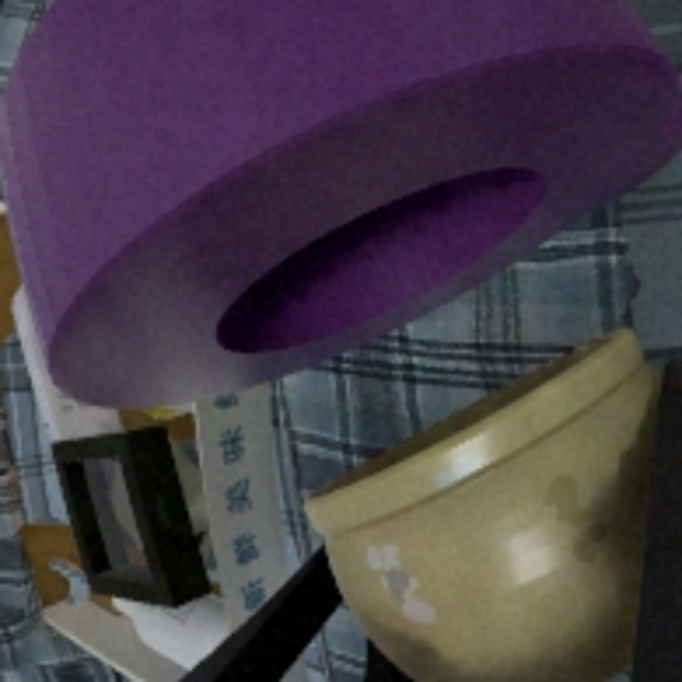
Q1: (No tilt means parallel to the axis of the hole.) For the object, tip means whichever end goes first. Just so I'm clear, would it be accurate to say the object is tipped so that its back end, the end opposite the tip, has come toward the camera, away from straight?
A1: No
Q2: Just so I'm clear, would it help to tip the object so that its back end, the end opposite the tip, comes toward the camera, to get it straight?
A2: Yes
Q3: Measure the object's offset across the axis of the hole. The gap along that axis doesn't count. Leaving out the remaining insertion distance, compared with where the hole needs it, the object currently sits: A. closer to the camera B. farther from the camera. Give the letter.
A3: A
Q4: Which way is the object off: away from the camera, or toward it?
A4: toward
